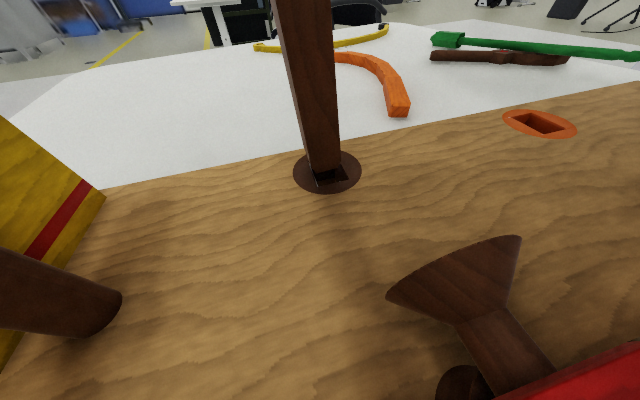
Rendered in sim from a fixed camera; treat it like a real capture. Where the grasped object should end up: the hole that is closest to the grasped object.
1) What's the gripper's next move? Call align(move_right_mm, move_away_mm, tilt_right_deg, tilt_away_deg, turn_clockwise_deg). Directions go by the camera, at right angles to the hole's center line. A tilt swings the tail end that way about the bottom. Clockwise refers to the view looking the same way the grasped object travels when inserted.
align(1.5, -0.2, 4, 0, 0)

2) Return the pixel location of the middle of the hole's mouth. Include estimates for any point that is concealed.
(326, 169)

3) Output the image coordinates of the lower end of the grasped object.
(322, 161)

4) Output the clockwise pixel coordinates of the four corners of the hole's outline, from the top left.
(308, 160), (335, 155), (347, 178), (317, 185)

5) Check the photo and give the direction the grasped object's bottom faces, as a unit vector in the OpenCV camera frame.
[0.13, 0.65, 0.75]

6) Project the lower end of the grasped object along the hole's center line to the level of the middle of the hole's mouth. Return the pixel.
(323, 169)

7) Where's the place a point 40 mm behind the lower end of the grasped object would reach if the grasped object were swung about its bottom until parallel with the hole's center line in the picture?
(314, 28)
